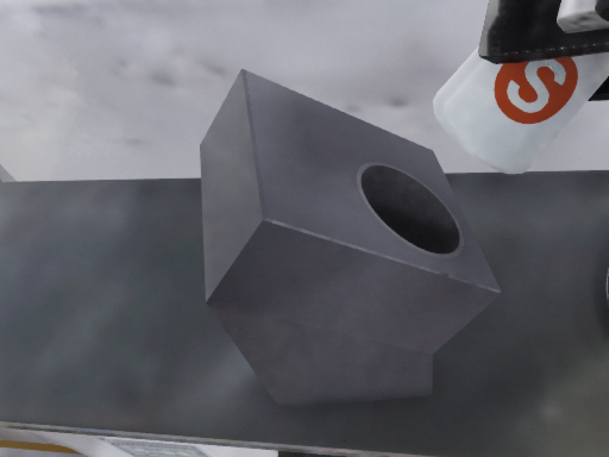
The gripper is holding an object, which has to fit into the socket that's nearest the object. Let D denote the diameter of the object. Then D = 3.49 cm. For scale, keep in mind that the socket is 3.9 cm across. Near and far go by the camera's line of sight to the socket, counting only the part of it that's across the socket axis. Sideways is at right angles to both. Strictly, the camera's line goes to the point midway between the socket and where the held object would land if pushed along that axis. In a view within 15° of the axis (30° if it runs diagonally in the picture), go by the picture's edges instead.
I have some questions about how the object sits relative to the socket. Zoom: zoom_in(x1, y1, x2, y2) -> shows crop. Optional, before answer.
zoom_in(259, 20, 609, 370)
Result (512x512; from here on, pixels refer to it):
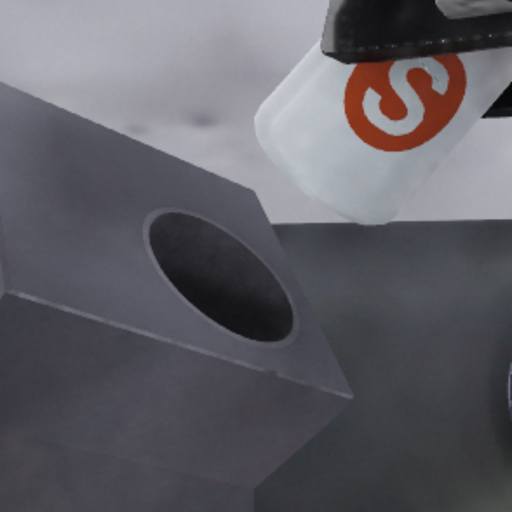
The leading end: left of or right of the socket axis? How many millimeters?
Right, 0.8 mm
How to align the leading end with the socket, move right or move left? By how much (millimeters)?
Left, 0.8 mm
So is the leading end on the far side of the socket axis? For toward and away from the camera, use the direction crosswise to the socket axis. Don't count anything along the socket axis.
Yes
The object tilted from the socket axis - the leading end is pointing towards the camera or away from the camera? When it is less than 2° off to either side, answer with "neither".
neither
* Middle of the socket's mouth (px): (222, 274)
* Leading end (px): (316, 173)
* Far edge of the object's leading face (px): (332, 155)
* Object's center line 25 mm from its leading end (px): (403, 73)
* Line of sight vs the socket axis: 64°
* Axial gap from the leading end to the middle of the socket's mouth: 30.2 mm
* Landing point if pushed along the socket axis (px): (227, 274)
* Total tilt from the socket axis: 1°
